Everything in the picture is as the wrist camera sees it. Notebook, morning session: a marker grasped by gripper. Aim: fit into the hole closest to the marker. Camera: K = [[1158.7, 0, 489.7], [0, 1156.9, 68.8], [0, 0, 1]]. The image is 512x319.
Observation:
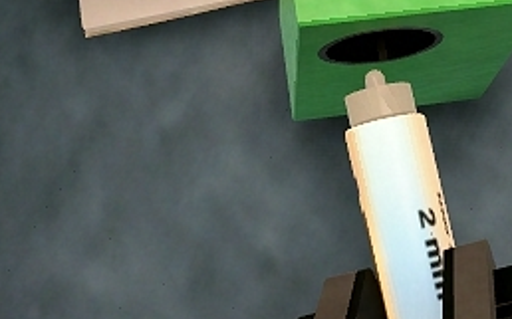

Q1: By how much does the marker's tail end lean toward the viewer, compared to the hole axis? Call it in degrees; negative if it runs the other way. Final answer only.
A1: -5

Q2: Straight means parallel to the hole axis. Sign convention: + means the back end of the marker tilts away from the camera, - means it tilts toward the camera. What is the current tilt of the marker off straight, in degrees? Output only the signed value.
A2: +5

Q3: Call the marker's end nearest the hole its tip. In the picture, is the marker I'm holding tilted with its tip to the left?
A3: Yes

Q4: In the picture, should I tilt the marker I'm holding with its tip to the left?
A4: No
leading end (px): (372, 70)
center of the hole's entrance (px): (381, 46)
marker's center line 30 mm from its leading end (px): (413, 251)
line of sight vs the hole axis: 75°
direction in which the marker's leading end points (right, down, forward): [-0.23, -0.96, 0.14]
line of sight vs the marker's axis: 81°
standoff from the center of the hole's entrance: 3.7 mm
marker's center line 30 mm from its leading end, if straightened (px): (399, 253)
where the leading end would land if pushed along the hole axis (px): (369, 48)
